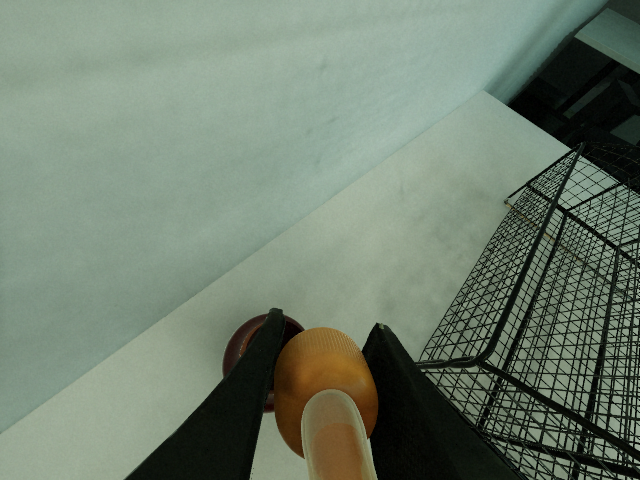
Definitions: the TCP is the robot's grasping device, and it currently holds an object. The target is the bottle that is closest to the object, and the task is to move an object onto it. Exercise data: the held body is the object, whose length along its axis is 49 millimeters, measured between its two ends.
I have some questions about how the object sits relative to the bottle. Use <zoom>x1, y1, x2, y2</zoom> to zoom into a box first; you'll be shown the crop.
<zoom>180, 210, 450, 480</zoom>
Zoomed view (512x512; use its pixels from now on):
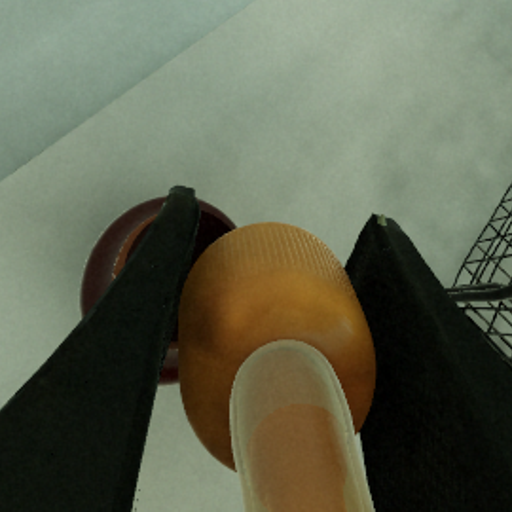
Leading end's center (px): (266, 308)
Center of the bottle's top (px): (185, 271)
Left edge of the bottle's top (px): (122, 269)
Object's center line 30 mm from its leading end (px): (293, 429)
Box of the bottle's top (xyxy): [122, 208, 244, 341]
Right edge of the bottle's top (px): (245, 272)
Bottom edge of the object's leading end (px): (262, 397)
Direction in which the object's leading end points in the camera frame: [-0.11, 0.04, 0.99]
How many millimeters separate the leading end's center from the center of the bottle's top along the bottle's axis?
Can't tell exactly when looking along the axis: probably 0 to 12 mm. A side view would help.
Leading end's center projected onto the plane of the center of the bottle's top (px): (258, 309)
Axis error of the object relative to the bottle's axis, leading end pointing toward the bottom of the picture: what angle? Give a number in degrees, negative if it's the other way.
-27
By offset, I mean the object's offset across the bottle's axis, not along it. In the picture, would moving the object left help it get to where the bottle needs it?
Yes
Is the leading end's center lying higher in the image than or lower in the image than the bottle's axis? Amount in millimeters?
Lower, 6.7 mm
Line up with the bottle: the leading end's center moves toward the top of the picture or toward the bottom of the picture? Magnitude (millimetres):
Up, 6.7 mm
